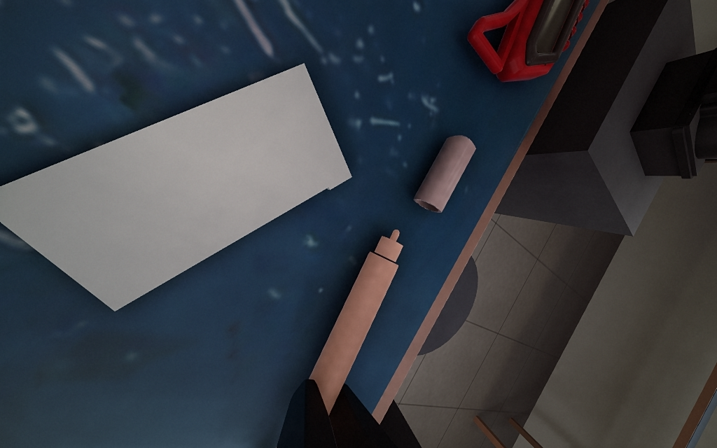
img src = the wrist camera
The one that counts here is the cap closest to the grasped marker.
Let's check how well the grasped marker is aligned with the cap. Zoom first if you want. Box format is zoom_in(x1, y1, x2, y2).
zoom_in(330, 140, 510, 320)
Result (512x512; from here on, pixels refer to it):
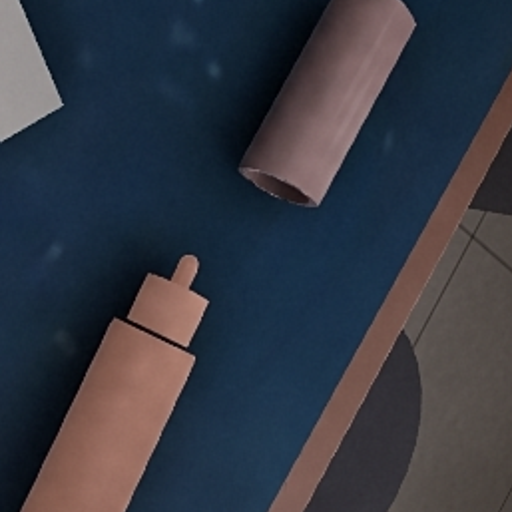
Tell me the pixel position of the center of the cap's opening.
(277, 187)
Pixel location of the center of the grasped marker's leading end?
(192, 255)
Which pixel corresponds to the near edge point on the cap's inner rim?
(282, 180)
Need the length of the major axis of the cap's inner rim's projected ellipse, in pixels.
69
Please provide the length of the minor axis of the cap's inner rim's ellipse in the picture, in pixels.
16
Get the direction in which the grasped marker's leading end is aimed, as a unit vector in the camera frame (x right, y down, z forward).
[0.44, -0.89, 0.09]
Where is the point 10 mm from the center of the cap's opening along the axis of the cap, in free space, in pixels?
(243, 249)
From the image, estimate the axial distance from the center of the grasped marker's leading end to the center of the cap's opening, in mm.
14.5
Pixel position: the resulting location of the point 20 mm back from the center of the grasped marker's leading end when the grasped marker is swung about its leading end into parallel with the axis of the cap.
(122, 384)
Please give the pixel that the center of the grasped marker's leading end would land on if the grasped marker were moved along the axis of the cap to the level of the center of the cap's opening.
(243, 163)
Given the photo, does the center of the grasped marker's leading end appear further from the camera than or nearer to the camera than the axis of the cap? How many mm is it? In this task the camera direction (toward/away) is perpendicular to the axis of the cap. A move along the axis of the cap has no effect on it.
4.2 mm nearer
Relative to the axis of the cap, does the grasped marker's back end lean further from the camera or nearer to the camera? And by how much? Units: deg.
4 deg nearer
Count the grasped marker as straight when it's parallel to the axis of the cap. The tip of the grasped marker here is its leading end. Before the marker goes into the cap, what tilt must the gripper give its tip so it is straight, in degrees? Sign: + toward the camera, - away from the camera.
+4°
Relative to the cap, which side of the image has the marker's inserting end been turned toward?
Left
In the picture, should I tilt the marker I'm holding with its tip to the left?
No
